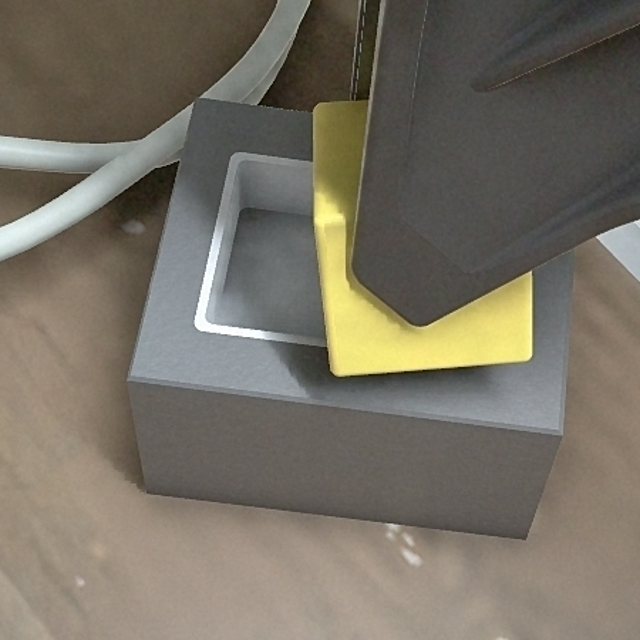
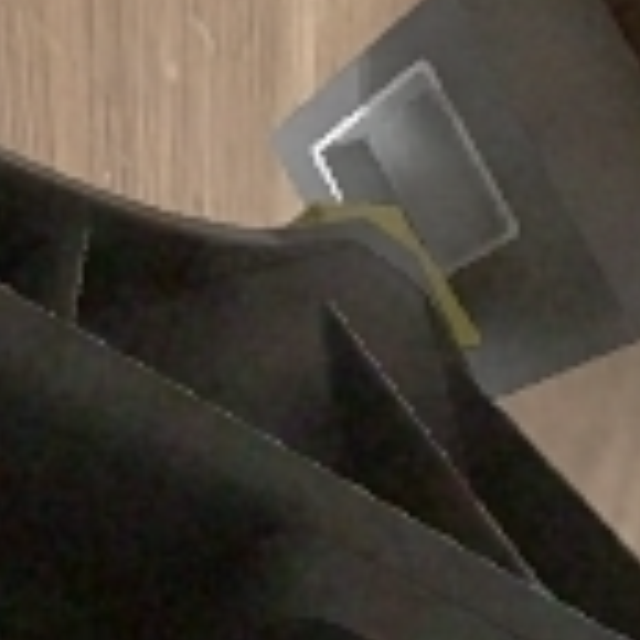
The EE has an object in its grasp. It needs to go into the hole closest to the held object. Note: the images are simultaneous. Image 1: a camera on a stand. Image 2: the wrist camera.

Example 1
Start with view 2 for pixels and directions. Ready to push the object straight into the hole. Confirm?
Not yet. Tilt the object's back end 10.6° toward the bottom of the picture and 17.7° further from the camera, pivoting on its leading end. Twist it 9.3° clockwise, as seen from its back end. Move the object 16.3 mm toward the top of the picture and 9.5 mm nearer to the camera. Then slide it straight in.
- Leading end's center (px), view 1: (426, 307)
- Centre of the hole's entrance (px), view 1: (319, 251)
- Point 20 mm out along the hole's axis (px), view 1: (323, 167)
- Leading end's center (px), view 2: (380, 316)
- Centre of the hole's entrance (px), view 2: (408, 188)
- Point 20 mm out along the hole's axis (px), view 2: (322, 222)
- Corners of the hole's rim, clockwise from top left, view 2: (317, 152), (422, 67), (512, 229), (395, 296)
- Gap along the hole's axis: 7.6 mm
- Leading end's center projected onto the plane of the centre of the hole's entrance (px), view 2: (410, 301)
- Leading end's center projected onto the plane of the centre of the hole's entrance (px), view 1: (422, 335)
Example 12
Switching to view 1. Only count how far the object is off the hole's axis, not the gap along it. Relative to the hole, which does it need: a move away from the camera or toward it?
away
